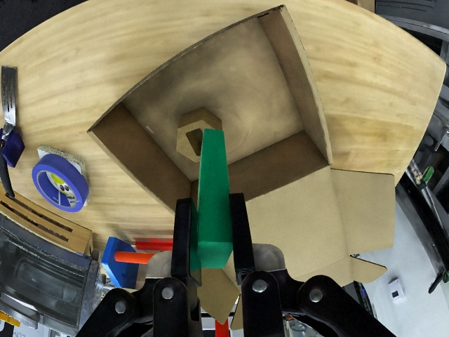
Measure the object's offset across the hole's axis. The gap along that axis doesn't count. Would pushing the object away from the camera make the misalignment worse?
No

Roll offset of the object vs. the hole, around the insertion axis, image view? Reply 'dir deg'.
cw 28.2

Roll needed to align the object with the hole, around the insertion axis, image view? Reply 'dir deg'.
ccw 28.2

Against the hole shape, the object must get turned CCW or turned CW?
CCW

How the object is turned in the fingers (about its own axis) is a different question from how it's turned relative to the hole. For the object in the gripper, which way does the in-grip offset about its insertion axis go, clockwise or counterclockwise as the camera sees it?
clockwise

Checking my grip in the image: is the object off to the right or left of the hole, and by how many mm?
Right, 11.3 mm

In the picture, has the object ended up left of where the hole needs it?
No

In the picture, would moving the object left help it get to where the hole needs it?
Yes
